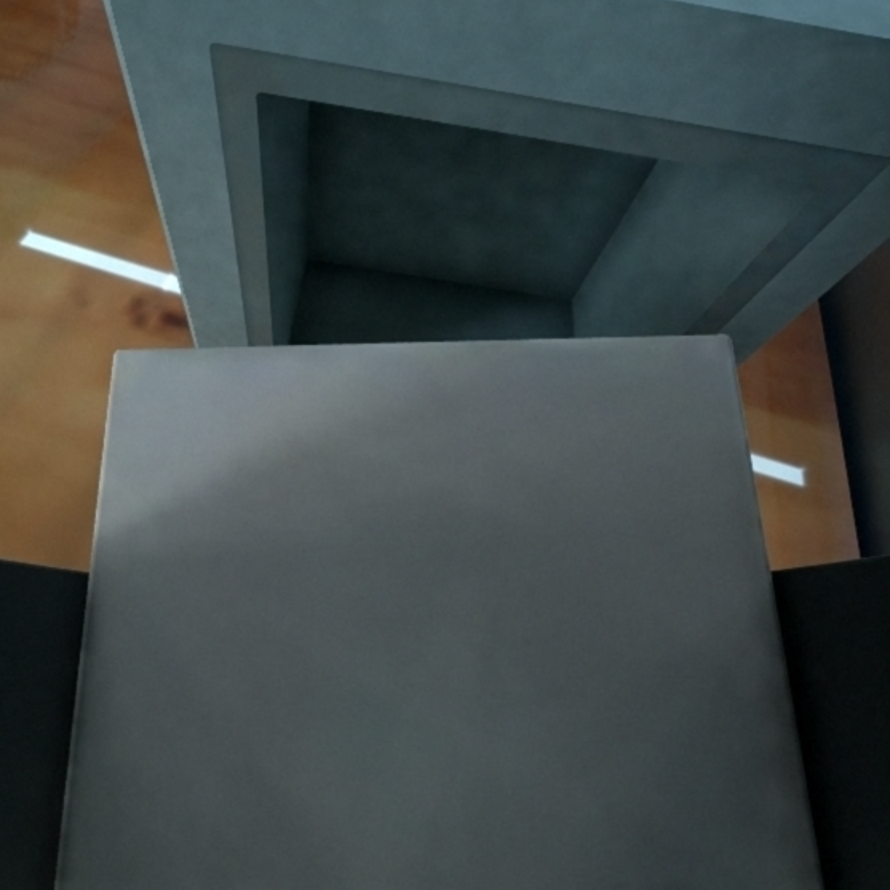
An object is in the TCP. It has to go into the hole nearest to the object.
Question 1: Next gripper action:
Swing the object's tail end 5° left and 18° closer to the camera, pivoting on its leading end. Twist it 9° clockwise, as seen from its tail end. Move the object 7.7 mm right and 3.9 mm closer to the camera. Then slide it straight in.
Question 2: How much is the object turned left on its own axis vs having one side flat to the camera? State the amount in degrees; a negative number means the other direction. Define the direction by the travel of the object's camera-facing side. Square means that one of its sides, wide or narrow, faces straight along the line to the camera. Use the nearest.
0
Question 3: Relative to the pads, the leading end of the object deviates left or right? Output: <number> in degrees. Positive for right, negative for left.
0
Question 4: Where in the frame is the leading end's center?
(413, 407)
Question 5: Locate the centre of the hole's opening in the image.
(471, 319)
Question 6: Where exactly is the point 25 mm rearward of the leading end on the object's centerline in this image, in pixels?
(418, 591)
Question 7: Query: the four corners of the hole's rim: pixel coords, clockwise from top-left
(255, 91), (822, 185), (585, 438), (276, 393)
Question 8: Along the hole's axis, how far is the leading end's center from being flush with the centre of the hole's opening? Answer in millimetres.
13.4 mm
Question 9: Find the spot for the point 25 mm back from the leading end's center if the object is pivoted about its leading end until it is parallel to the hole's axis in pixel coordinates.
(399, 585)
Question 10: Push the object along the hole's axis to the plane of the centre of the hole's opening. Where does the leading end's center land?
(419, 332)
